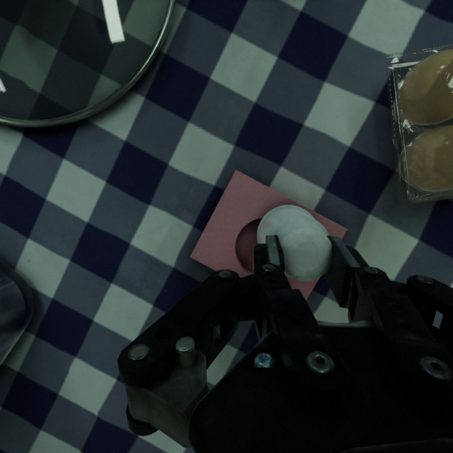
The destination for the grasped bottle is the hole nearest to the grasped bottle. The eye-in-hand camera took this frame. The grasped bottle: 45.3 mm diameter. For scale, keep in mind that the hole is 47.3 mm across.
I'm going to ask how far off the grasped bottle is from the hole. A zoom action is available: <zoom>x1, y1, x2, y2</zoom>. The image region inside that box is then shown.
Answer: <zoom>200, 140, 400, 340</zoom>
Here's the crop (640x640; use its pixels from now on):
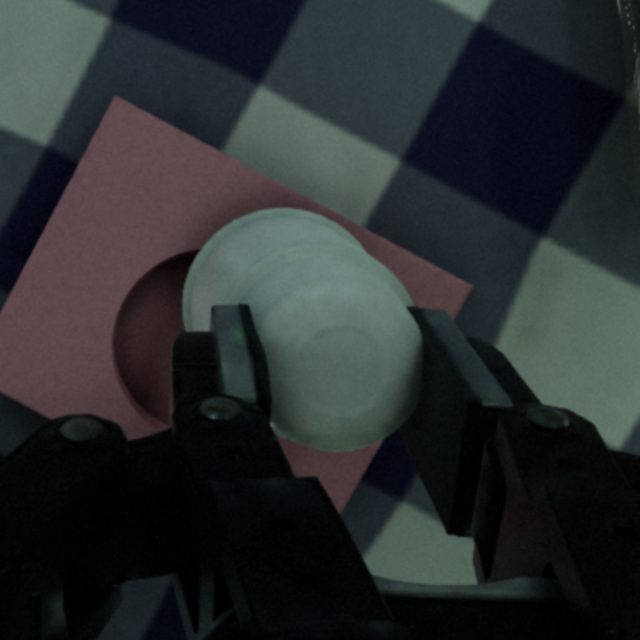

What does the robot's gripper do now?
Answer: Tilt the grasped bottle's tail end 2.1 degrees toward the top of the picture, pivoting on its leading end. Move the grasped bottle 15.5 mm to the left and 10.6 mm toward the bottom of the picture. Then push it straight in.
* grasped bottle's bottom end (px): [279, 305]
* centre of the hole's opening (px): [211, 347]
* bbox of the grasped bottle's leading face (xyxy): [182, 208, 378, 399]
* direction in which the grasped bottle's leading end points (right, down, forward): [0.07, -0.12, 0.99]

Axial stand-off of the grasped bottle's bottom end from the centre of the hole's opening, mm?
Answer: Hard to tell when looking along the axis: roughly 0 to 17 mm. A look from the side would settle it.
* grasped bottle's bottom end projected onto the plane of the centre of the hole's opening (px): [277, 303]
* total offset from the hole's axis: 18.8 mm
